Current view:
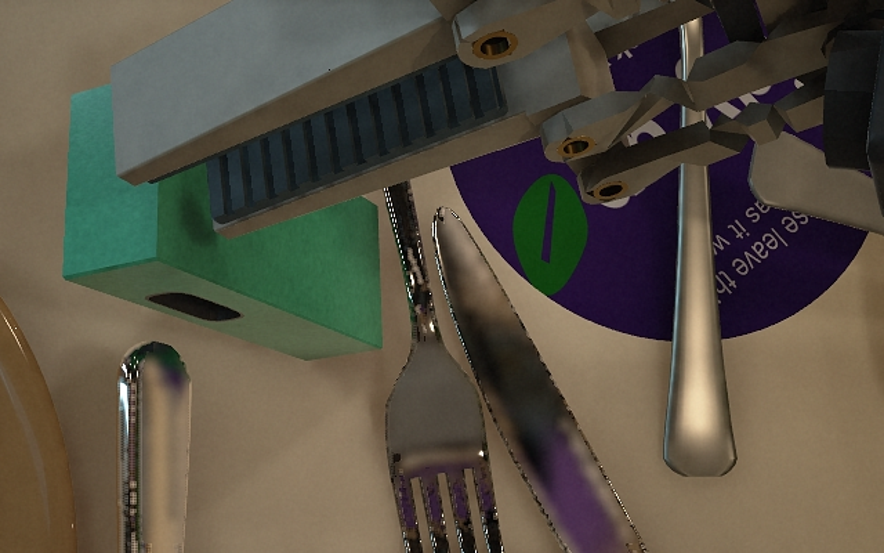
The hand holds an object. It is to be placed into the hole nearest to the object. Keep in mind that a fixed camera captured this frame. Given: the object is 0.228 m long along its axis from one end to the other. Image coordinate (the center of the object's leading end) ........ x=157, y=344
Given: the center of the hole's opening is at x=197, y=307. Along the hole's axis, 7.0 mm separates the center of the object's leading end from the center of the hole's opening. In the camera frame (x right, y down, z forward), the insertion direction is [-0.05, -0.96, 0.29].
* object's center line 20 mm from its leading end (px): x=154, y=445
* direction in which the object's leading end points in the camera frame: [-0.04, -0.96, 0.27]
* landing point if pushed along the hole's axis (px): x=157, y=310

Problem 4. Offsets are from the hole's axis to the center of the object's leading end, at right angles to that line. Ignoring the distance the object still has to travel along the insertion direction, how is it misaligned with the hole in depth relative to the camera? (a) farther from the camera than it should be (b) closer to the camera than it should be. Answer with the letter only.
a

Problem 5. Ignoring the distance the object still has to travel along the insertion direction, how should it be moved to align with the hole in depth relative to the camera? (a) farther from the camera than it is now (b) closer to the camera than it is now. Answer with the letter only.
b

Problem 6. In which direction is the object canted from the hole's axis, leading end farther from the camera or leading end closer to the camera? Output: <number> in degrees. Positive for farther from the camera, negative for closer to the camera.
-1
